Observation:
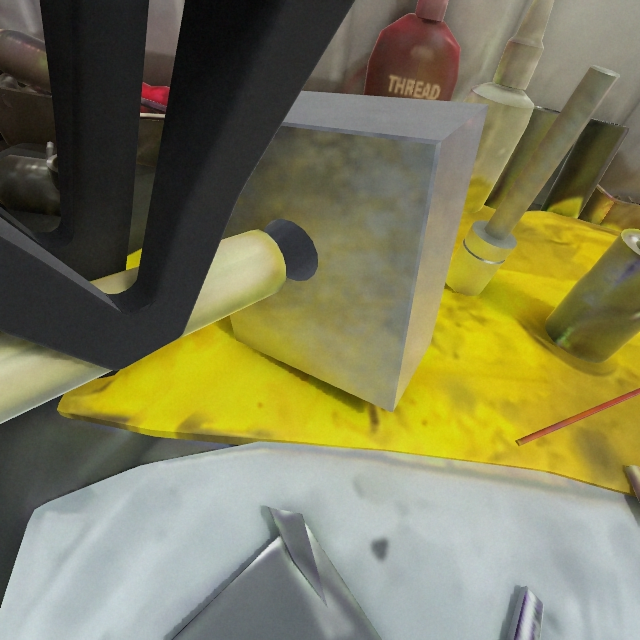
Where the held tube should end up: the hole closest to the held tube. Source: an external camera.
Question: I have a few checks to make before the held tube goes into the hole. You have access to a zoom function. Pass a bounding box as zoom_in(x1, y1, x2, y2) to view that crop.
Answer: zoom_in(180, 160, 350, 330)
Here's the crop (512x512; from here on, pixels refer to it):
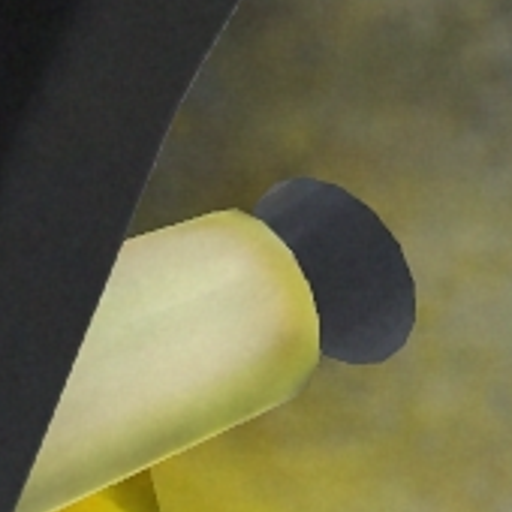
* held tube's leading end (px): (258, 305)
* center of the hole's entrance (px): (329, 275)
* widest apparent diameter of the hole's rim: 208 px
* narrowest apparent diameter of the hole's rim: 139 px
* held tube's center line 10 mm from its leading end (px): (165, 341)
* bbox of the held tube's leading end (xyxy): [197, 208, 325, 395]
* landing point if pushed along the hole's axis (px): (319, 260)
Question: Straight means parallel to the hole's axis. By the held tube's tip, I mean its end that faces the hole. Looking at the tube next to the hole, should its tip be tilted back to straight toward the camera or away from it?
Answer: Its tip should be tilted back away from the camera.
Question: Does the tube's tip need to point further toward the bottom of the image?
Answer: No
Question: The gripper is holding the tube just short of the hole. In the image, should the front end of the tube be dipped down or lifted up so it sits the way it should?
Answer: up
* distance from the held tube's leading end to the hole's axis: 2 mm
